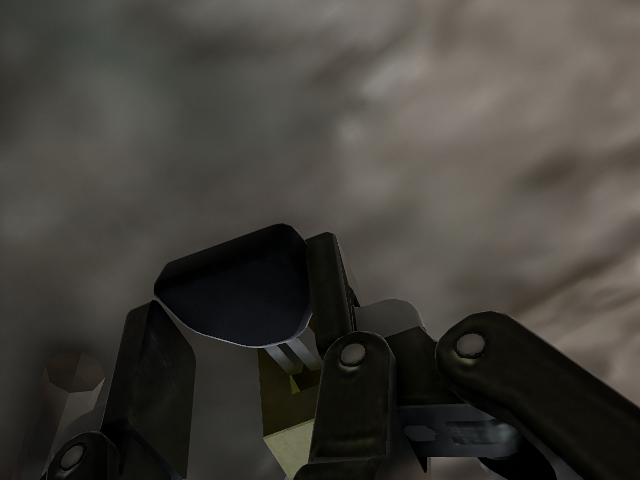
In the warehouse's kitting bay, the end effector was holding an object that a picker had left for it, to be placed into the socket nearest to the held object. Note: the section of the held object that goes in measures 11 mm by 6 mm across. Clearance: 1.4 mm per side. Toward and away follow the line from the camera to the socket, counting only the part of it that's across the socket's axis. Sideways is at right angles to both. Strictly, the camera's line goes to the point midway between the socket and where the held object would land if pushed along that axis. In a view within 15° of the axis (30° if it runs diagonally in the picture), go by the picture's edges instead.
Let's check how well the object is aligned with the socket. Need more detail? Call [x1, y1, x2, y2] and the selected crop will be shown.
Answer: [180, 220, 400, 440]
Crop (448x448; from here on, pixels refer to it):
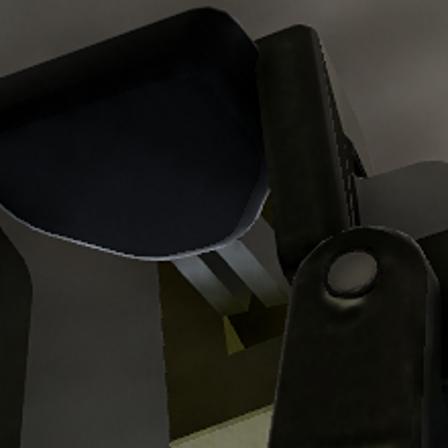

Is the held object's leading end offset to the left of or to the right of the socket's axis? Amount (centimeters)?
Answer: 0.01 cm left

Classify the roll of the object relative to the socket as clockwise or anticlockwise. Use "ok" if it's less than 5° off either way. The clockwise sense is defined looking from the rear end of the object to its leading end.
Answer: Clockwise

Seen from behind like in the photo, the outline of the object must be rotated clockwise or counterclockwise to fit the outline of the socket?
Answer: counterclockwise

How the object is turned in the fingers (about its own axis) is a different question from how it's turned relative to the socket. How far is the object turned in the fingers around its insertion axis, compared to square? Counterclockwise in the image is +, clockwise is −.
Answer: -19°

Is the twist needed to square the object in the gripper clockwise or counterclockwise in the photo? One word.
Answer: counterclockwise

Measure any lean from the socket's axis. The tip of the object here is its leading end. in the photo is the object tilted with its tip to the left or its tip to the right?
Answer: right

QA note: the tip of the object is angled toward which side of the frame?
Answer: Right

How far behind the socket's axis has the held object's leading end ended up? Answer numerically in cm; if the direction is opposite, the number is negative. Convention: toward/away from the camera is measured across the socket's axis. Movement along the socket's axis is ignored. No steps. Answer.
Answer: 0.19
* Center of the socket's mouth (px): (273, 312)
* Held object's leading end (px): (261, 290)
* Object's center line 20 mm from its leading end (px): (176, 193)
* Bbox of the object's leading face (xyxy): [222, 264, 301, 316]
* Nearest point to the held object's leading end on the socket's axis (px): (266, 298)
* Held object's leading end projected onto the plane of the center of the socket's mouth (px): (268, 303)
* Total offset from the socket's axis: 0.19 cm
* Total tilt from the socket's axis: 11°
